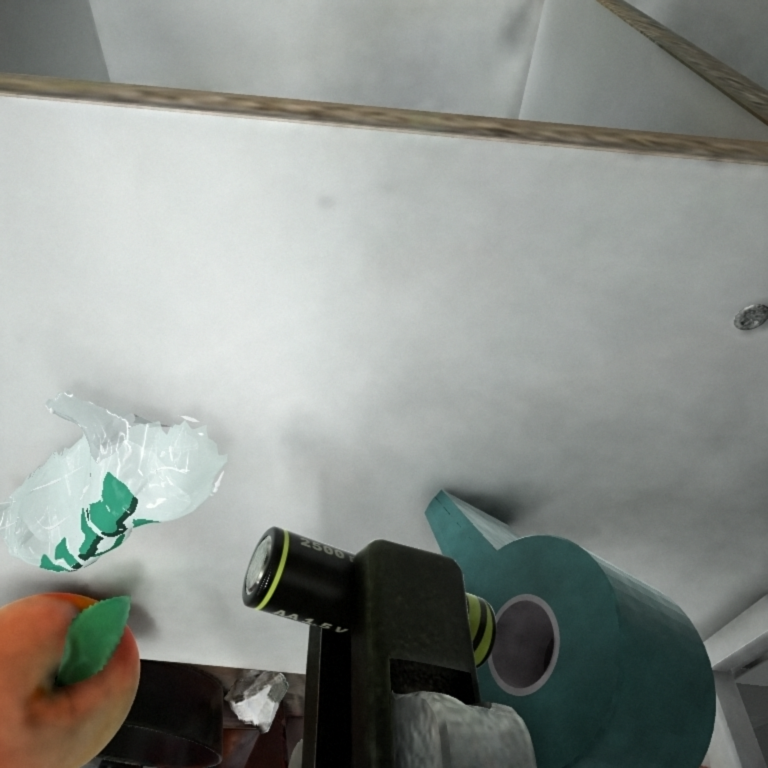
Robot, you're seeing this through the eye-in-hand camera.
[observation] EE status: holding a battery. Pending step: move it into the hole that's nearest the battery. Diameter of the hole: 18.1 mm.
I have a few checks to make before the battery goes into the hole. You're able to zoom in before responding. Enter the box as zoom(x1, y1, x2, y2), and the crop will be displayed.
zoom(230, 408, 590, 768)
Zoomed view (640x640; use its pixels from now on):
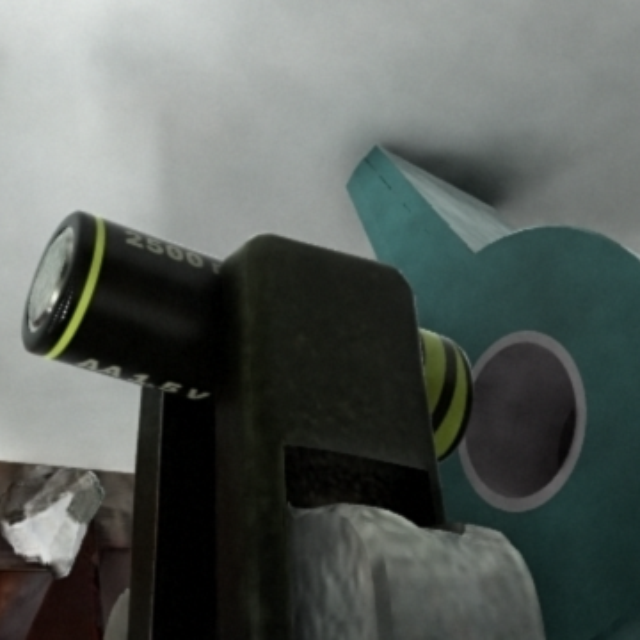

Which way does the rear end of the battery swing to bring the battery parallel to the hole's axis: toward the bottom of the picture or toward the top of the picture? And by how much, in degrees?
4° up

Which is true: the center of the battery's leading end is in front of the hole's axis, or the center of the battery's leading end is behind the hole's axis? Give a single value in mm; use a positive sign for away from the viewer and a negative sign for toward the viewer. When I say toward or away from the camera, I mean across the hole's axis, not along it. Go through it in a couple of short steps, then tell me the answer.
Leading end at [445, 403], hole at [517, 416]
Gap along the axis ≈ 12.3 mm
Pushed straight in, it lands at [517, 433]
Its miss has a component of 4.5 px toward the viewer
Scale that way ≈ 6.25 px/mm
Offset = 4.5 / 6.25 = 0.7 mm
Final answer: -0.7

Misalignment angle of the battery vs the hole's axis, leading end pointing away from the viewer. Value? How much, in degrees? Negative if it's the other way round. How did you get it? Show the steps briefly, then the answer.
Leading end at [445, 403]
50 mm back along its center line: [54, 278]
If it were straight, that would be at [77, 251]
The difference has a component of 12.1 px away from the viewer
At about 3.43 px/mm, that's 12.1 / 3.43 = 3.5 mm
Its rear end leans asin(3.5 / 50) = 4° that way, so its leading end points toward the viewer
Final answer: -4

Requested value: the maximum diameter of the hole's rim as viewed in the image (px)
157

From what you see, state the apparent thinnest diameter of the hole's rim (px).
110

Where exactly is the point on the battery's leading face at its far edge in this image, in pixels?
[413, 389]

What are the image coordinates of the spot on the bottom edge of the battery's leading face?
[431, 464]

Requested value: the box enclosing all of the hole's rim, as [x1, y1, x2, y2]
[464, 342, 576, 498]

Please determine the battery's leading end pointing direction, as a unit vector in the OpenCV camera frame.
[0.85, 0.41, 0.34]

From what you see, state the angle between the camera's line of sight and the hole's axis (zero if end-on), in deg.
44

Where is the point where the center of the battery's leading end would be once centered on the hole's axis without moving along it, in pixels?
[446, 386]
